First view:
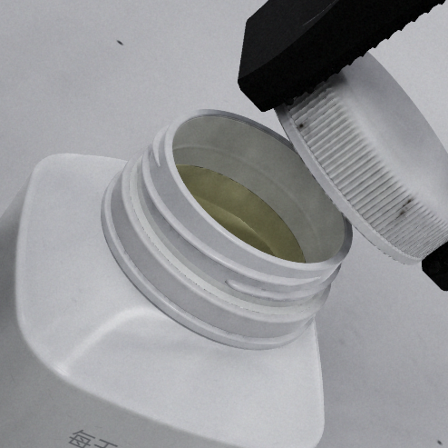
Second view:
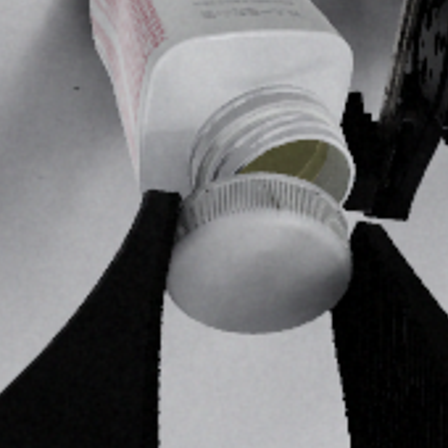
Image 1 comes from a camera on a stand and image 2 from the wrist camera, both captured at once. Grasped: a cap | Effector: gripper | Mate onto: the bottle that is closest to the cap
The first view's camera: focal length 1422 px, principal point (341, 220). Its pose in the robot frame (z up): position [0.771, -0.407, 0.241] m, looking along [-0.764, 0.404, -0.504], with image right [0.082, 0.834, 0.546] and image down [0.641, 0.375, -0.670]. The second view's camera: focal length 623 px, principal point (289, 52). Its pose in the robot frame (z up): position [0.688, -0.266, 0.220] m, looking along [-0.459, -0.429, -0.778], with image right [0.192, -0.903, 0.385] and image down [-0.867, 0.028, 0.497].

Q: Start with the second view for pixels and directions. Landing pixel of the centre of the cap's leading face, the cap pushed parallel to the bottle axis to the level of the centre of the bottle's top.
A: (244, 210)
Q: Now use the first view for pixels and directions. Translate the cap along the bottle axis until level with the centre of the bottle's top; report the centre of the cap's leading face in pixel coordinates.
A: (316, 200)
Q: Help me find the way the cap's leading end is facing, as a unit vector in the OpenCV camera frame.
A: [-0.78, 0.57, 0.28]
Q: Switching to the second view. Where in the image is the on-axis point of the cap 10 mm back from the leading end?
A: (258, 276)
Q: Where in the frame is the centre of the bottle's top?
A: (288, 195)
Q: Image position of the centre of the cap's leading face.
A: (257, 237)
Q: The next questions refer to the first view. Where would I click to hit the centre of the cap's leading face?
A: (344, 164)
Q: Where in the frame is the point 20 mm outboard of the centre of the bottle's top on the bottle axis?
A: (329, 96)
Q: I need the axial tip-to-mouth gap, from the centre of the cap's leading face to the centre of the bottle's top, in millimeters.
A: 8.6
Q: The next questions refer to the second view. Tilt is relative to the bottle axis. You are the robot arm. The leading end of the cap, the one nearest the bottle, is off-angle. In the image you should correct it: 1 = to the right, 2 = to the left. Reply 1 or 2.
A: 2
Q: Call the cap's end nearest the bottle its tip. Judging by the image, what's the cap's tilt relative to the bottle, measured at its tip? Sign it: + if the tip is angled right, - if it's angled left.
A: 18.8°
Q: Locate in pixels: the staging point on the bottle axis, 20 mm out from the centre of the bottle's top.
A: (324, 259)
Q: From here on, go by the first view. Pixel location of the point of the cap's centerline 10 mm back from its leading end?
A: (393, 128)
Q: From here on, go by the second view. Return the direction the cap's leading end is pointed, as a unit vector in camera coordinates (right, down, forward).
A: [-0.06, -0.55, 0.83]
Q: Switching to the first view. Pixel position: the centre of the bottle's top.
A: (262, 185)
